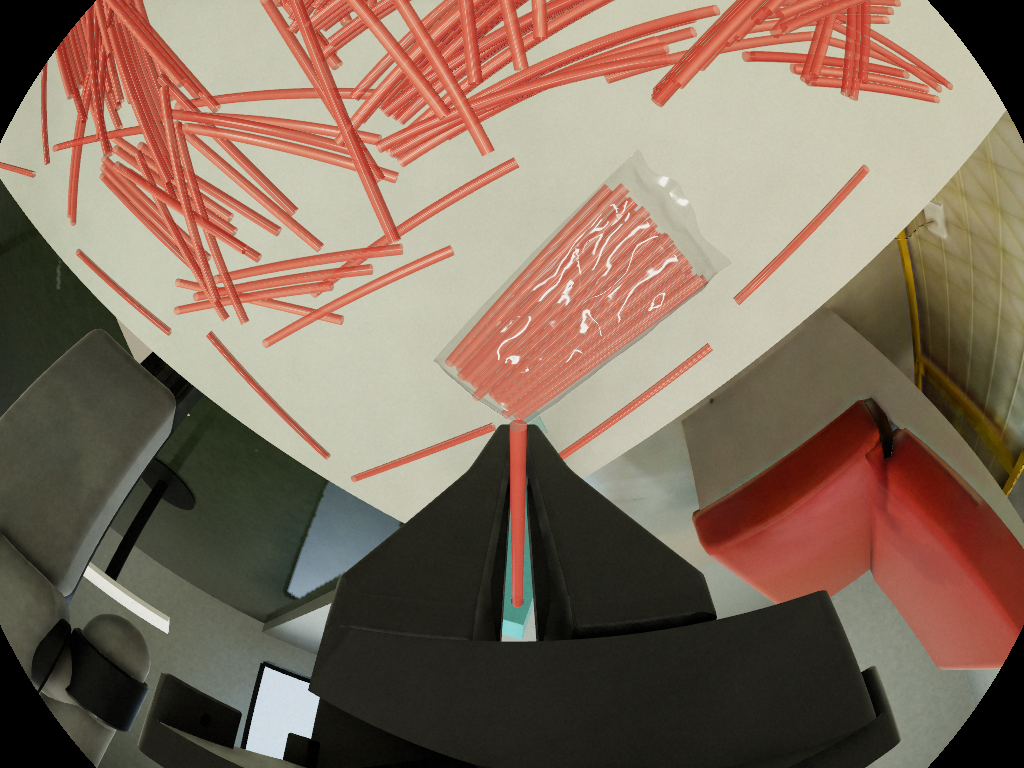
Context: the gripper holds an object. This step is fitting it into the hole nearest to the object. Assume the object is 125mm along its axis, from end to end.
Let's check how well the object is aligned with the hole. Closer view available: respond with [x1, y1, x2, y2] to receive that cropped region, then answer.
[450, 540, 550, 640]
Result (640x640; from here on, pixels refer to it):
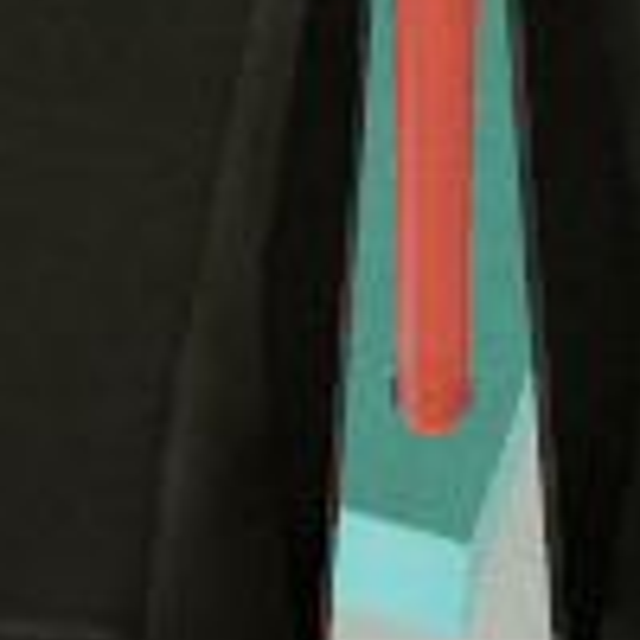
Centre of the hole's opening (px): [431, 391]
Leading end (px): [432, 402]
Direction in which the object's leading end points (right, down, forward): [0.01, 0.82, 0.57]
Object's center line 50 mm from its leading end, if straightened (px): [443, 128]
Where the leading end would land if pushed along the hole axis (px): [432, 416]
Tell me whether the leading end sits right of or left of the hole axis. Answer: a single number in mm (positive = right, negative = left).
0.1
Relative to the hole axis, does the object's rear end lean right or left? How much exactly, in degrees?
Left, 1 deg
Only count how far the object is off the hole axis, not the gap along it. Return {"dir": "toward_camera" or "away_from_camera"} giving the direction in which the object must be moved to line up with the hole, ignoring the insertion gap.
{"dir": "away_from_camera"}
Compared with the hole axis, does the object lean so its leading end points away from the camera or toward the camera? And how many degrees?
Toward, 1 deg
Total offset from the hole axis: 2.4 mm
